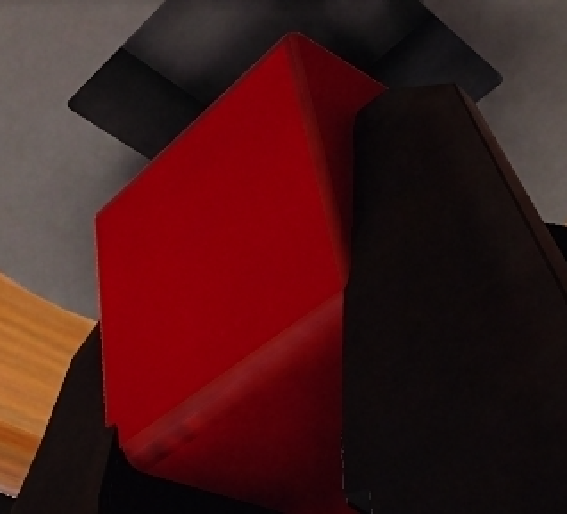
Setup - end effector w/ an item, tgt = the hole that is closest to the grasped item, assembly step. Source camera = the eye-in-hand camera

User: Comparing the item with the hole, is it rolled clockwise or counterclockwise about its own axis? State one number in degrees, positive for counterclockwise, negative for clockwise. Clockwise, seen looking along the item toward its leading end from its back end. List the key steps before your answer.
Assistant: Across its leading end, its midline runs from (206, 256) to (404, 95)
Matched to the hole, that would run from (201, 254) to (410, 98)
So it's rolled about 3° counterclockwise
=> 3
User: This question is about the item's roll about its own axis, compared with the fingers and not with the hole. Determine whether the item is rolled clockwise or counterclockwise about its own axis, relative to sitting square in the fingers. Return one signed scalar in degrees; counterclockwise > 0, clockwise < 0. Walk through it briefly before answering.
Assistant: Across its leading end, its midline runs from (206, 256) to (404, 95)
Square in the fingers, that would run from (202, 254) to (408, 97)
So it's rolled about 2° counterclockwise
=> 2
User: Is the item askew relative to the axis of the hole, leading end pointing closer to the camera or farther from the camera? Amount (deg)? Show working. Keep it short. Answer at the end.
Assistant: If it were straight, the item would be seen about 43° from end-on
It's seen about 50° from end-on
Its back end leans 50 - 43 = 7° farther from the camera, so its leading end points closer to the camera
=> Closer, 7°
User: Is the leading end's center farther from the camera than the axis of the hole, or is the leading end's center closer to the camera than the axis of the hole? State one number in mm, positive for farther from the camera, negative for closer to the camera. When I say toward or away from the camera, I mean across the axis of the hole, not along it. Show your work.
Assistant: Leading end at (298, 182), hole at (287, 92)
Gap along the axis ≈ 7.5 mm
Pushed straight in, it lands at (288, 134)
Its miss has a component of 41.1 px farther from the camera
Scale that way ≈ 7.68 px/mm
Offset = 41.1 / 7.68 = 5.4 mm
=> 5.4
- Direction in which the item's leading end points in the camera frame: [-0.11, -0.79, 0.60]
